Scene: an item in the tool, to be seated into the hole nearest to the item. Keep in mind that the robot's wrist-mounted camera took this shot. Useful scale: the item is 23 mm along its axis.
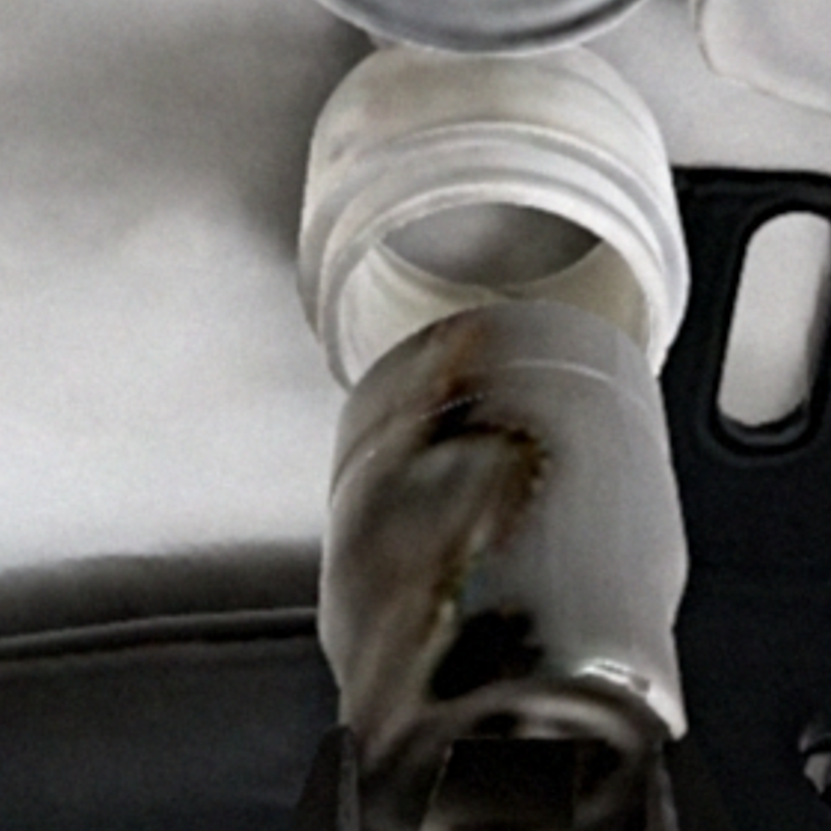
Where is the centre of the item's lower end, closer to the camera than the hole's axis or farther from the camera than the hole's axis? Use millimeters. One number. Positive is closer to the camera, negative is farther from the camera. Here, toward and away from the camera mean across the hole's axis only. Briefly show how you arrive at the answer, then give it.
Leading end at (492, 423), hole at (494, 331)
Gap along the axis ≈ 14.9 mm
Pushed straight in, it lands at (484, 275)
Its miss has a component of 56.1 px closer to the camera
Scale that way ≈ 12.08 px/mm
Offset = 56.1 / 12.08 = 4.6 mm
So: 4.6
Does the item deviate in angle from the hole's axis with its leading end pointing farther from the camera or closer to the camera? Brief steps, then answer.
If it were straight, the item would be seen about 40° from end-on
It's seen about 44° from end-on
Its rear end leans 44 - 40 = 4° farther from the camera, so its leading end points closer to the camera
So: Closer
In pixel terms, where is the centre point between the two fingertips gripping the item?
(500, 716)
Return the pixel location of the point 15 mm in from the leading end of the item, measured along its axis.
(502, 636)
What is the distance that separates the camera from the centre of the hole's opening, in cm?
11.4 cm
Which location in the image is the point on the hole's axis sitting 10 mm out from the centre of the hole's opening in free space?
(500, 429)
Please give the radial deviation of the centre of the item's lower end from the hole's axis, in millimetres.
4.7
